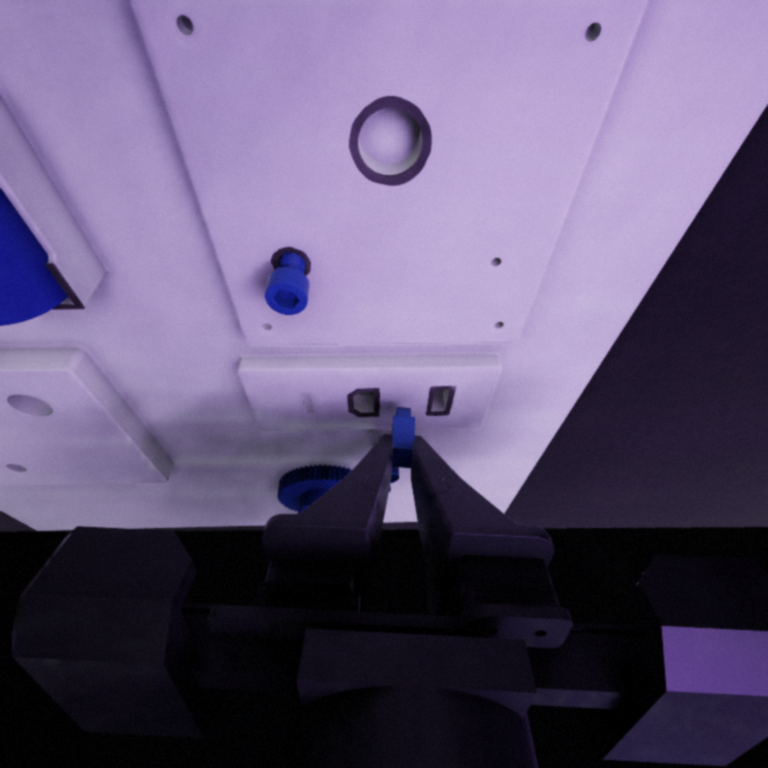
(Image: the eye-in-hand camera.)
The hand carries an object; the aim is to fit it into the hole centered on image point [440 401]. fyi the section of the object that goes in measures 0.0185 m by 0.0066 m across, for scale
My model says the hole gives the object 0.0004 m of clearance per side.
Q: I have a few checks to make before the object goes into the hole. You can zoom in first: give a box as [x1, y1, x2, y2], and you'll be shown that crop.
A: [290, 320, 460, 490]
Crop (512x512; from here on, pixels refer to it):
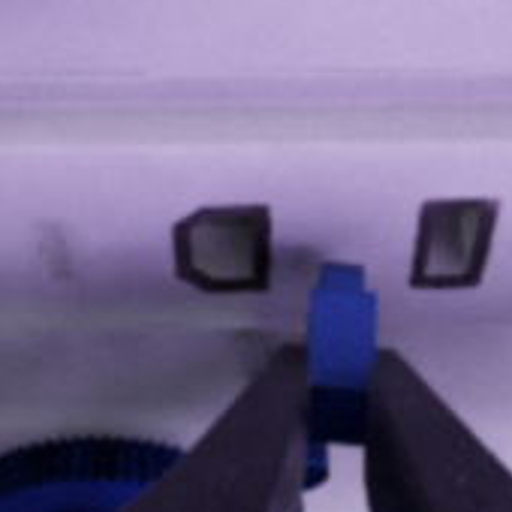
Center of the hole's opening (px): x=452, y=245
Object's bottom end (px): x=336, y=313
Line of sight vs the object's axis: 33°
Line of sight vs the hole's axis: 55°
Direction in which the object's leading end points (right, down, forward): [0.03, -0.47, 0.88]
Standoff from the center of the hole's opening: 11.1 mm
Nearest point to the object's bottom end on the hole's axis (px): x=460, y=303
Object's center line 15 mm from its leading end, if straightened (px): x=342, y=397
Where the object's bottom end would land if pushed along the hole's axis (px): x=332, y=256

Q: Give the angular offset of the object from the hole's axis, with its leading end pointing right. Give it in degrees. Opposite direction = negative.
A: 1

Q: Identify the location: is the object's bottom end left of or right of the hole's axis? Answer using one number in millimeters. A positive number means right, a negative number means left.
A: -19.4

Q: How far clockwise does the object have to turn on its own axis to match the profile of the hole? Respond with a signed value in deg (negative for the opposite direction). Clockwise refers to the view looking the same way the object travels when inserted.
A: -3

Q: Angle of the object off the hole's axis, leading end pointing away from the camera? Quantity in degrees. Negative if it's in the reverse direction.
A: 24

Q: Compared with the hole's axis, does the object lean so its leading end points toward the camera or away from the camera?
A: Away

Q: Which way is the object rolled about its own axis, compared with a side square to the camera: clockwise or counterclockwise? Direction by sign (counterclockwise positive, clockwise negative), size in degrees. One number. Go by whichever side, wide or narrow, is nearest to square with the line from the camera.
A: -6
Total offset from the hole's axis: 19.5 mm
